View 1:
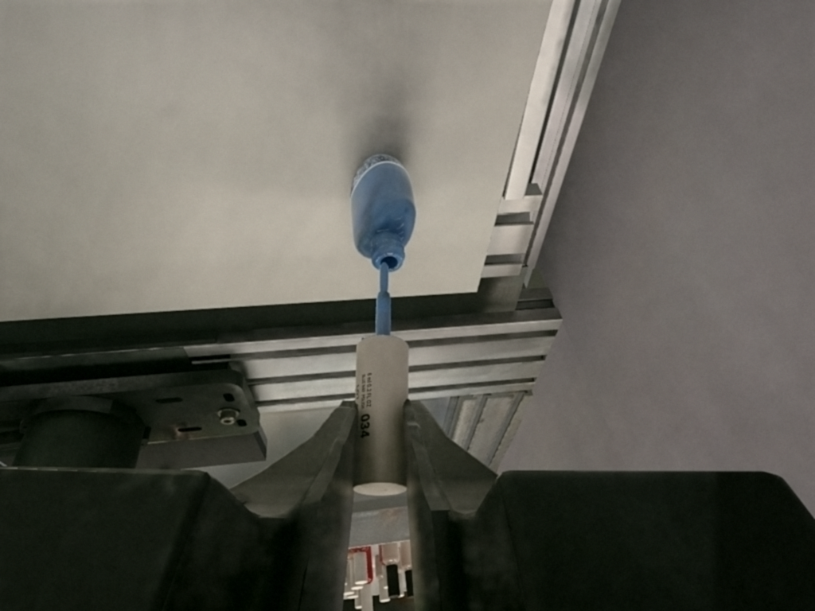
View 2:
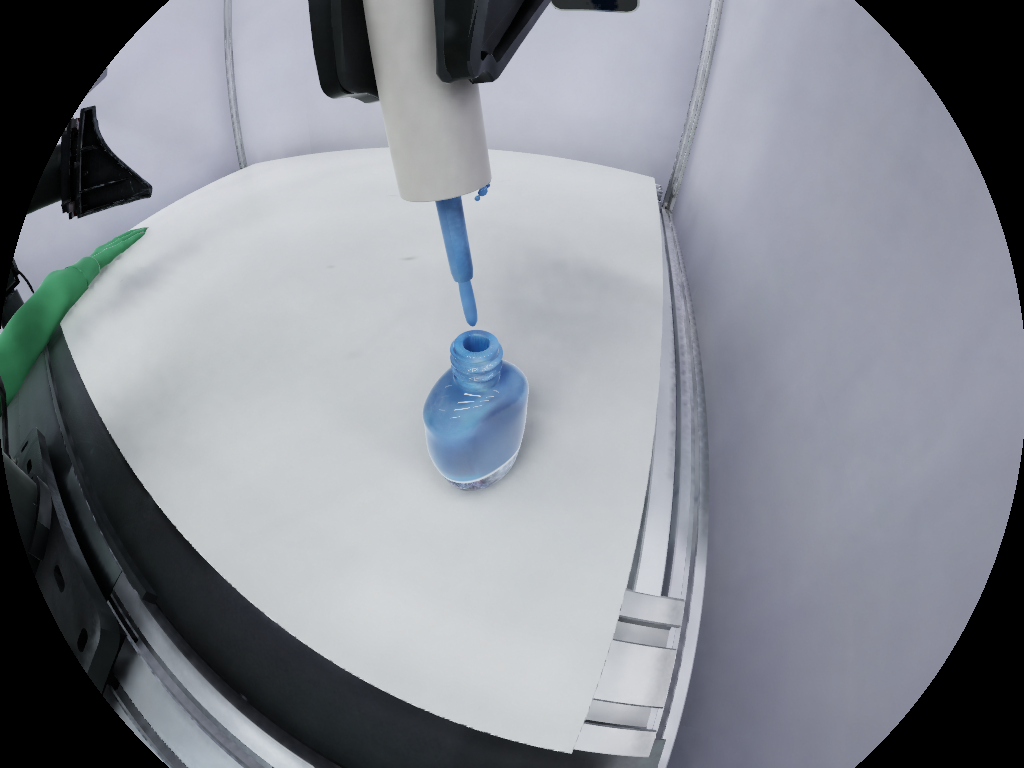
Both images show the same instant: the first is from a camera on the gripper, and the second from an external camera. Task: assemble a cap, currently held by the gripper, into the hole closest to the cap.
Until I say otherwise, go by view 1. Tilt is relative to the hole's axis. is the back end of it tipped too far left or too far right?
left
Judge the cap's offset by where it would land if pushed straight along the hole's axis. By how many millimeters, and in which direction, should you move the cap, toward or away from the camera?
2.8 mm away from the camera
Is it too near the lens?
Yes
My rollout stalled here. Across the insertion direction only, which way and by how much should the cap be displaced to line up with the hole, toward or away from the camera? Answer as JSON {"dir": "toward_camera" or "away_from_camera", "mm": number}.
{"dir": "away_from_camera", "mm": 2.8}
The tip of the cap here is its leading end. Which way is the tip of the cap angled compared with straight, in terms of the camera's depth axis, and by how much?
Toward the camera, 7°
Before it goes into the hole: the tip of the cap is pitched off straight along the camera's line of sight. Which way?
Toward the lens
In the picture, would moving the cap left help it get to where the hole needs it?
No
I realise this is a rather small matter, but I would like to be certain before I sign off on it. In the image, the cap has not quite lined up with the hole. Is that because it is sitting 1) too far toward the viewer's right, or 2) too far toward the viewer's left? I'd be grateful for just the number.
2
